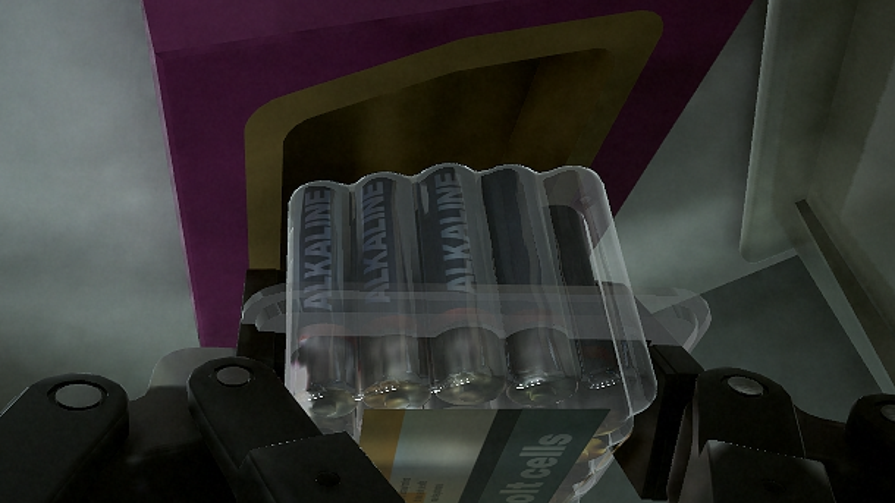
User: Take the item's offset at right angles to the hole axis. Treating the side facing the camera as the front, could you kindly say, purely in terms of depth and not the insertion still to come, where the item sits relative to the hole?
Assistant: Behind it

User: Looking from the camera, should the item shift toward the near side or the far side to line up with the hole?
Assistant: Near side

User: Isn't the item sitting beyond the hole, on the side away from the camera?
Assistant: Yes

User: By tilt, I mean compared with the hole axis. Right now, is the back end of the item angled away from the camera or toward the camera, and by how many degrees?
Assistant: Toward the camera, 11.4 degrees

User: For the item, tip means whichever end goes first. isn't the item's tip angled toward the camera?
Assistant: no

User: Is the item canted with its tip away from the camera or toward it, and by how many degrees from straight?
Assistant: Tip away from the camera, 11.4°

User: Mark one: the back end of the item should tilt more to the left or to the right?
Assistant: right

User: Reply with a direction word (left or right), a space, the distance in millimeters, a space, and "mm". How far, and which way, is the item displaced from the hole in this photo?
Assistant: left 5.7 mm

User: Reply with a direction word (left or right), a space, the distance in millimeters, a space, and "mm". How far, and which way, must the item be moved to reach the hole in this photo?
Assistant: right 5.7 mm

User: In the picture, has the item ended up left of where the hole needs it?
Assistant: Yes
